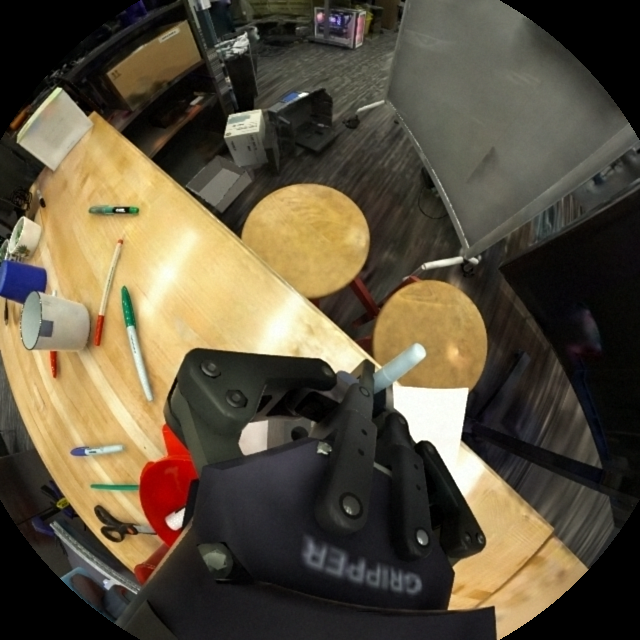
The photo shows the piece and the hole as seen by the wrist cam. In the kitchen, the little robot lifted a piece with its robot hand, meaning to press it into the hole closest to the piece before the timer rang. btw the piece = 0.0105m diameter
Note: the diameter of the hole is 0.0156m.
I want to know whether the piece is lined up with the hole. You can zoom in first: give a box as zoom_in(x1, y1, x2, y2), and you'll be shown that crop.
zoom_in(250, 380, 350, 480)
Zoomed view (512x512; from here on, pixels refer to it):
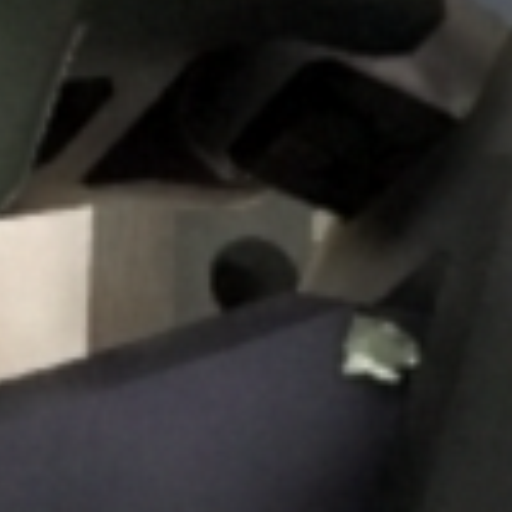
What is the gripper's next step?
Swing the piece's tail end 2 degrees down in the image, pivoting on its leading end. Move the piece 2.0 mm towards the camera. Then guide it straight in.
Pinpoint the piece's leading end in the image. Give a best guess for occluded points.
(316, 239)
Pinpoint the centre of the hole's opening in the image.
(256, 284)
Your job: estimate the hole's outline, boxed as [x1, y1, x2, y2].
[209, 237, 301, 332]
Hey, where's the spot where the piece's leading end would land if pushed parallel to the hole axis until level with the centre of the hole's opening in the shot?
(260, 269)
